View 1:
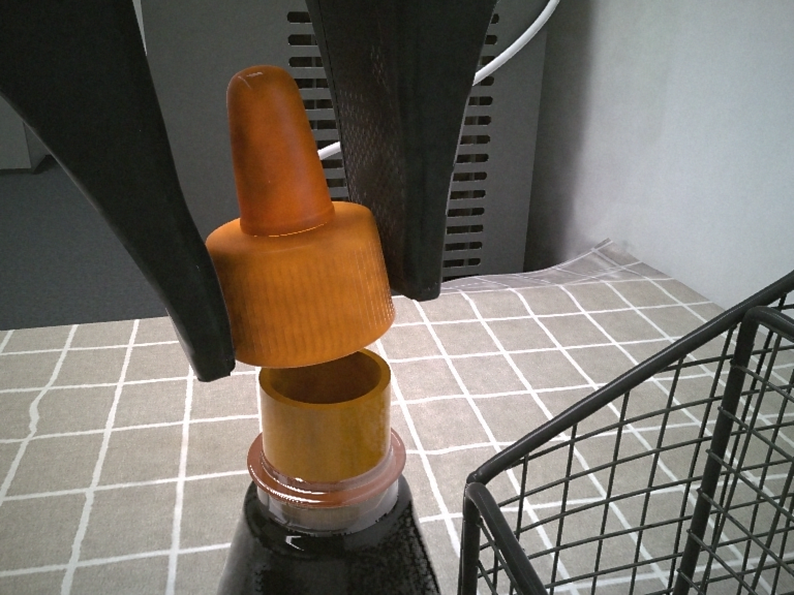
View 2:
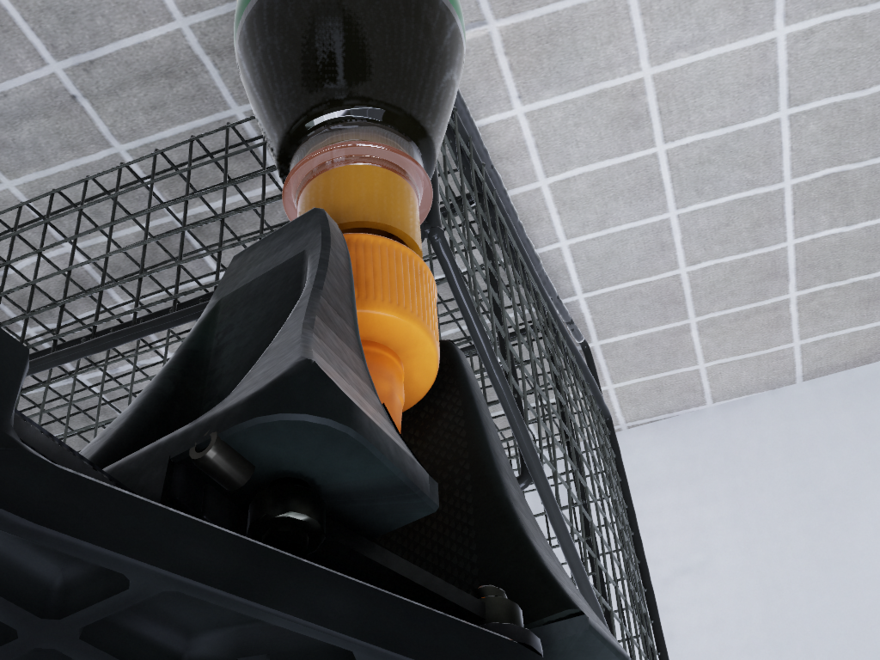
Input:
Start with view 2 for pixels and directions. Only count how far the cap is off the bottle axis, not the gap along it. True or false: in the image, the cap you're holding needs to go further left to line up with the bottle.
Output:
False
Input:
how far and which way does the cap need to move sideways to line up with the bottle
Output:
2 mm right
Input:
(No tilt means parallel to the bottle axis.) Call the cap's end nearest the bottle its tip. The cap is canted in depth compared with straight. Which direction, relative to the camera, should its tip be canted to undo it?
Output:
Toward the camera
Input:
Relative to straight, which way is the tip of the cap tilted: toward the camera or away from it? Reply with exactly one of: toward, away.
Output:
away
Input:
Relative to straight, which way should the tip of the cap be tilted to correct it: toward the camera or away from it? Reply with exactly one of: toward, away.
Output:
toward
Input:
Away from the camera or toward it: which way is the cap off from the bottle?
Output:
toward
